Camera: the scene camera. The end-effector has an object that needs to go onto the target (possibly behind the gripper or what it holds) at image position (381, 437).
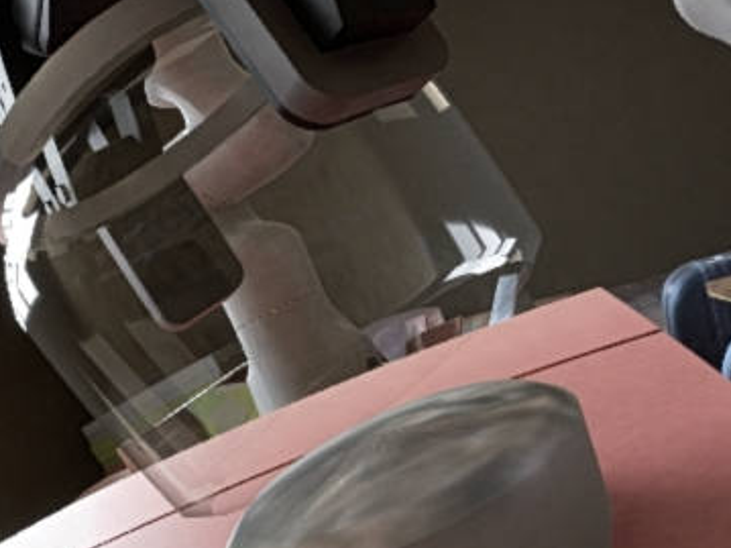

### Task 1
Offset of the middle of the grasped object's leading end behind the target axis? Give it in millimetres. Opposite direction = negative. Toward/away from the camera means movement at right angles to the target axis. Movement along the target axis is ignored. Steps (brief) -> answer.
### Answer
Lower end at (361, 375), target at (381, 437)
Gap along the axis ≈ 11.9 mm
Pushed straight on, it lands at (389, 435)
Its miss has a component of 2.1 px toward the viewer
Scale that way ≈ 1.41 px/mm
Offset = 2.1 / 1.41 = 1.5 mm
Answer: -1.5

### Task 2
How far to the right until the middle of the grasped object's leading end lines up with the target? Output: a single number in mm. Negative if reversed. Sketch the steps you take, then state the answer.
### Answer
Lower end at (361, 375), target at (381, 437)
Gap along the axis ≈ 11.9 mm
Pushed straight on, it lands at (389, 435)
Its miss has a component of 7.3 px to the right
Scale that way ≈ 5.64 px/mm
Offset = 7.3 / 5.64 = 1.3 mm
Answer: -1.3
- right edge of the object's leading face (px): (526, 255)
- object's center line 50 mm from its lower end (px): (188, 149)
